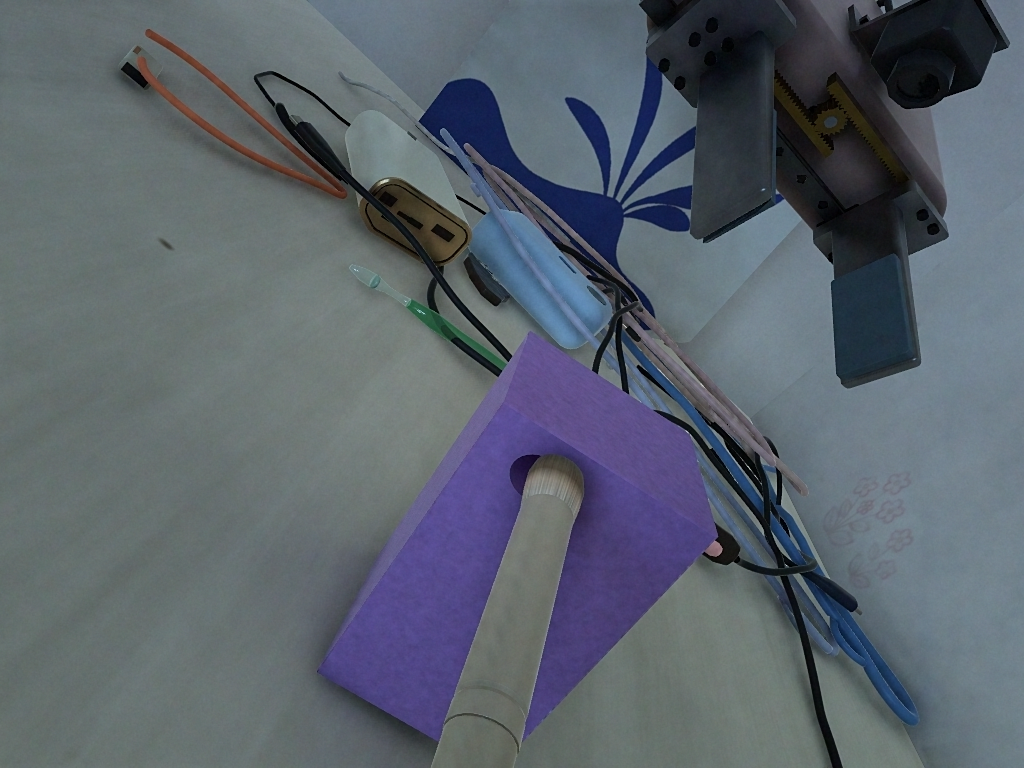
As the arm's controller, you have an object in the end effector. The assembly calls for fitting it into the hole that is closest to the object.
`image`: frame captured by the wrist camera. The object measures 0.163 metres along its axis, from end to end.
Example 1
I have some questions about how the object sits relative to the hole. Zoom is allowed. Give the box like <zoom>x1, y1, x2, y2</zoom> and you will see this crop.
<zoom>410, 350, 690, 630</zoom>
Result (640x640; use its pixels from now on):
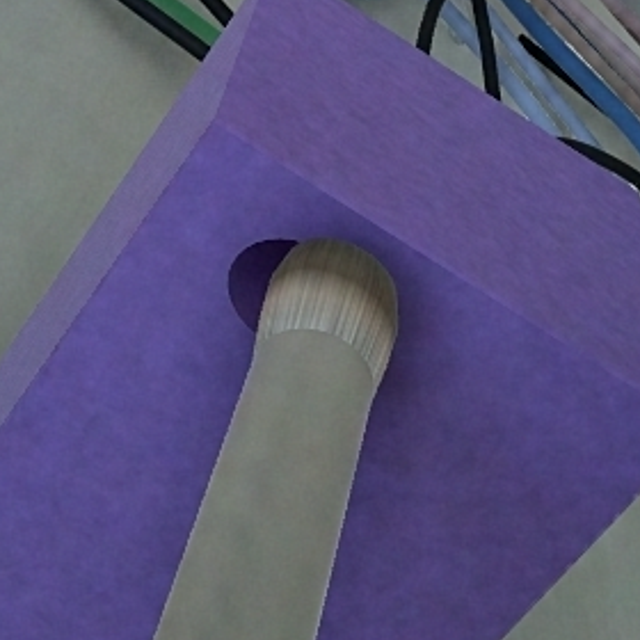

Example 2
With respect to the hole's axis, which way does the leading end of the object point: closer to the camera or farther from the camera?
closer

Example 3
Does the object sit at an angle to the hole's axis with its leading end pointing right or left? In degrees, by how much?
right, 5.2 degrees

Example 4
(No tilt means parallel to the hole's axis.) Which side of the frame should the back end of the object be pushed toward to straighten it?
Right

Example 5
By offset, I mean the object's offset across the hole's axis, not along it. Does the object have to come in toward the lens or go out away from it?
out

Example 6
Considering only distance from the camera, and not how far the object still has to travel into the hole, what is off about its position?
It is too close to the camera
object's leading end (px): [344, 269]
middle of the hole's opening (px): [293, 296]
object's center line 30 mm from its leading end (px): [258, 561]
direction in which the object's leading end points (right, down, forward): [0.23, -0.47, 0.85]
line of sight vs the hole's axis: 30.1 degrees

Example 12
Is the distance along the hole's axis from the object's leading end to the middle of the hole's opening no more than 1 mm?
yes
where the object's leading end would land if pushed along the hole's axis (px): [345, 263]
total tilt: 9.4 degrees
